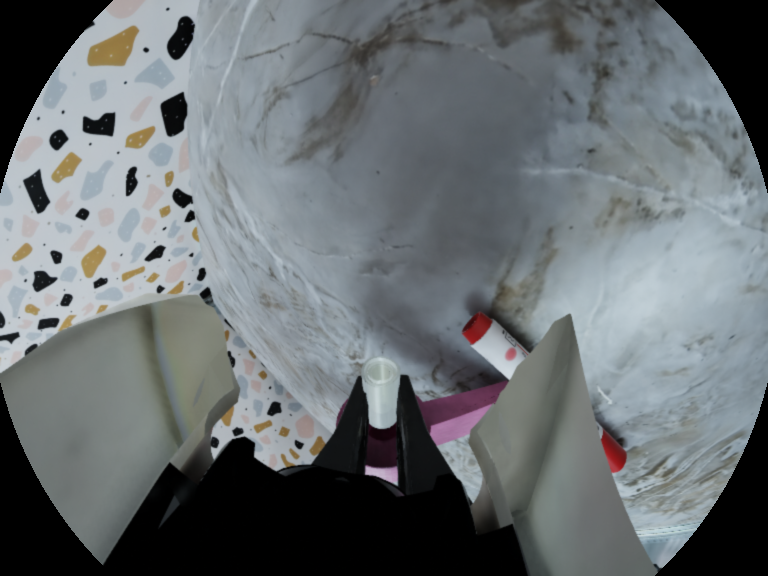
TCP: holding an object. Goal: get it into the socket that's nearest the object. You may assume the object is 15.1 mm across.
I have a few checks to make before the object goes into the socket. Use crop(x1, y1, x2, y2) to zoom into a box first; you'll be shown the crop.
crop(320, 360, 440, 480)
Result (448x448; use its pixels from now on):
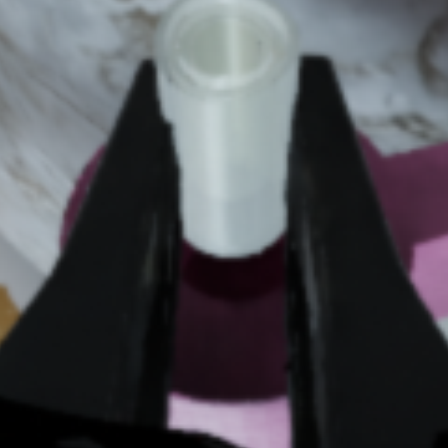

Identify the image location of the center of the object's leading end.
(231, 205)

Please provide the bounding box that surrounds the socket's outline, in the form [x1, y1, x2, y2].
[166, 175, 306, 300]

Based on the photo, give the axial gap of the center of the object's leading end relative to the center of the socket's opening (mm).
7 mm

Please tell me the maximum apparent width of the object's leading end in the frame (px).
118 px

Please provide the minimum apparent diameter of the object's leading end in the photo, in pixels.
100 px

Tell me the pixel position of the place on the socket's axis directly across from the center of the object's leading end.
(233, 216)

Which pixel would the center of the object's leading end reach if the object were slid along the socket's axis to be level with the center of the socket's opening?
(234, 226)

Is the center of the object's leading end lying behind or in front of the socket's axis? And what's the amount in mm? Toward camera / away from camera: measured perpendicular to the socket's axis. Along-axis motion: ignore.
behind, 2 mm

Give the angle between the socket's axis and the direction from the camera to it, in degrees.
22 degrees

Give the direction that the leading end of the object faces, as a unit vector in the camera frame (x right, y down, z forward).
[0.01, 0.82, 0.58]

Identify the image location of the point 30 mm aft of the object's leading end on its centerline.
(226, 74)

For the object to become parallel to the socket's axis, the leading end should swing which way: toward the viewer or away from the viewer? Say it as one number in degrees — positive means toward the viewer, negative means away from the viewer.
-5

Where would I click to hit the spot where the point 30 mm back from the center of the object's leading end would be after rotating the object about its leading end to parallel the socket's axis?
(220, 93)

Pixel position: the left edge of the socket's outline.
(165, 242)

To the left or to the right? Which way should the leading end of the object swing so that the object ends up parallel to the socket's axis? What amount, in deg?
right, 2 degrees

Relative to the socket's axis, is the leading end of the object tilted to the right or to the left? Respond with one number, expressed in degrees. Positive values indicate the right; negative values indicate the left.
-2

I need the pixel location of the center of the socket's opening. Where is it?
(235, 236)
